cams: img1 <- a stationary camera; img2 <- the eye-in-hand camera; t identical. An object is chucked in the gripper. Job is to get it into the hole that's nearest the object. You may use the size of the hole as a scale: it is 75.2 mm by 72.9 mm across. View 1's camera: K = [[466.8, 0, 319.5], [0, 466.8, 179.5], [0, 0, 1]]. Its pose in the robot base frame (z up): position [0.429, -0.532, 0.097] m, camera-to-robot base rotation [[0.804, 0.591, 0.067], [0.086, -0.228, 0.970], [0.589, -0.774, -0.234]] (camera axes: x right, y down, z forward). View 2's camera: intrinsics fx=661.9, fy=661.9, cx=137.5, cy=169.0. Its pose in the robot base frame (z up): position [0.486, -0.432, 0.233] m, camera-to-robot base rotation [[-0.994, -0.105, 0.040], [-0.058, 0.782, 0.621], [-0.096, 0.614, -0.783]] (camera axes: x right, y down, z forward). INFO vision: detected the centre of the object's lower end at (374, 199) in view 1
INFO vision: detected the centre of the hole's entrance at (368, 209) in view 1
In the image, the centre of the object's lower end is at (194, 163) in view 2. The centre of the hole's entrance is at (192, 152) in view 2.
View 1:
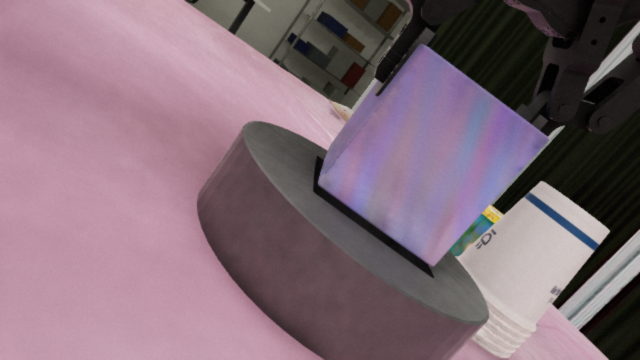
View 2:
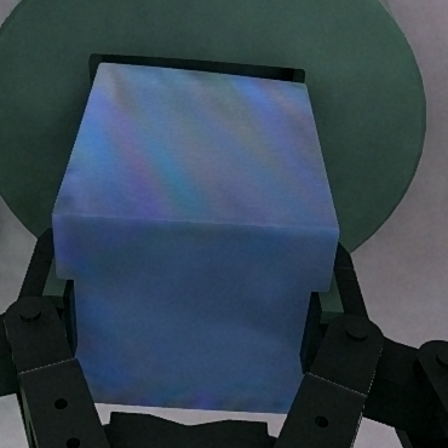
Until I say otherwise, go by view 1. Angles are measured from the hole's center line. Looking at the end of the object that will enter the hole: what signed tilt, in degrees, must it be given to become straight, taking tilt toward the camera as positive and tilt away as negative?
5°
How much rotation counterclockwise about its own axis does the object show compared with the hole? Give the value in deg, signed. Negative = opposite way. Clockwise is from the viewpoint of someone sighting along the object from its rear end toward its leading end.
-2
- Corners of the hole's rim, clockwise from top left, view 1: (317, 155), (411, 223), (434, 279), (309, 190)
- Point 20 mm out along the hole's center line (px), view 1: (392, 180)
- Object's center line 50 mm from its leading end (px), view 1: (435, 124)
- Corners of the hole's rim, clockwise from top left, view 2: (89, 53), (313, 64), (281, 234), (97, 222)
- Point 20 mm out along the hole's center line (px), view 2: (191, 187)
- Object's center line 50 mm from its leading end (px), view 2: (194, 255)
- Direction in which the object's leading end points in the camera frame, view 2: [0.08, -0.54, 0.84]
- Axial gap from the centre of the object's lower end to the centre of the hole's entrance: 6.4 mm
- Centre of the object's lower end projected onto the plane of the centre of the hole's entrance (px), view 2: (195, 152)
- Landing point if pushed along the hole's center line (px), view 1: (367, 208)
